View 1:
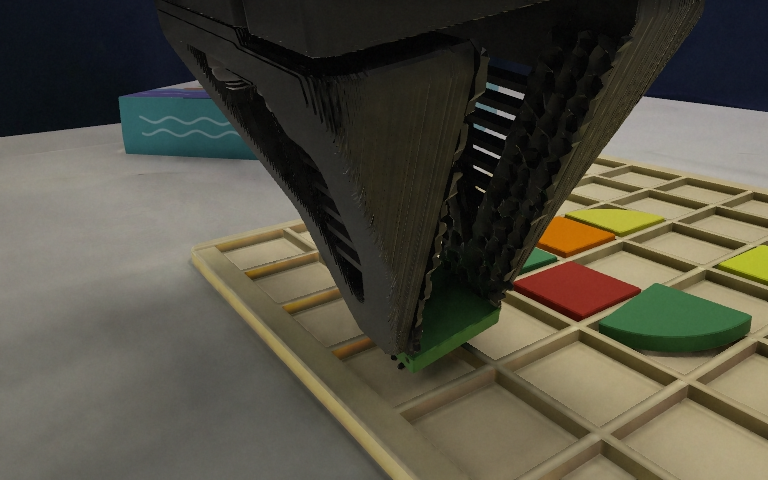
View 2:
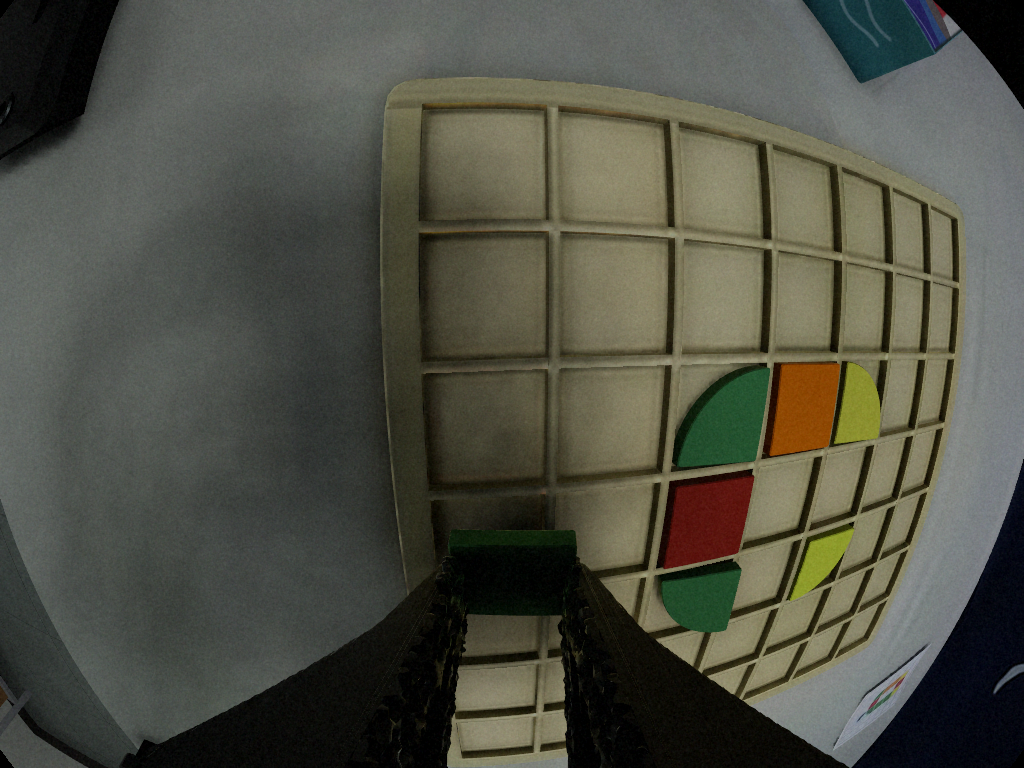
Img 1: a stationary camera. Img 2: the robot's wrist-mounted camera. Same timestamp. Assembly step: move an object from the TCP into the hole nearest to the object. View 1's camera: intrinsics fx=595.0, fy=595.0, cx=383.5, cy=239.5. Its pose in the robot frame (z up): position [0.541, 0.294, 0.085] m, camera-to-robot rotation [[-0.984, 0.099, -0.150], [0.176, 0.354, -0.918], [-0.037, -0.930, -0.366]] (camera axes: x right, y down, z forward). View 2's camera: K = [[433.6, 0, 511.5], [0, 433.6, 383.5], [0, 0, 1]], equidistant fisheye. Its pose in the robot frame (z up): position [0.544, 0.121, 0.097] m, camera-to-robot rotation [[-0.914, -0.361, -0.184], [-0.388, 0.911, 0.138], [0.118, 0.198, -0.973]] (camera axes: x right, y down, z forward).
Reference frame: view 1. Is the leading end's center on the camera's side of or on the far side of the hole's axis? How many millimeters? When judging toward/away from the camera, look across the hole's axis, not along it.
3.1 mm to the far side

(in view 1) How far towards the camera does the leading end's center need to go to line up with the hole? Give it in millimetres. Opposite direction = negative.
3.1

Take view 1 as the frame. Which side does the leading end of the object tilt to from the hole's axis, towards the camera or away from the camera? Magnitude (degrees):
18° away

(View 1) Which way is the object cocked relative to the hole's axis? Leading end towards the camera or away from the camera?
away
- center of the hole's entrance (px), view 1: (407, 357)
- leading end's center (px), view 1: (422, 314)
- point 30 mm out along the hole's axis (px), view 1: (403, 242)
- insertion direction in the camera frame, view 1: [0.04, 0.93, 0.37]
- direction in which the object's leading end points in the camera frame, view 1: [0.02, 0.78, 0.63]
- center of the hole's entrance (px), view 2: (489, 546)
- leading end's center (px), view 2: (514, 568)
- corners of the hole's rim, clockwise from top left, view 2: (427, 499), (546, 493), (543, 585), (437, 592)
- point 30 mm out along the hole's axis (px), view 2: (501, 630)
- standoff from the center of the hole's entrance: 10.1 mm
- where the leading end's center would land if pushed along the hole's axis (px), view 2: (509, 544)
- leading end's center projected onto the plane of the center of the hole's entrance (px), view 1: (422, 350)
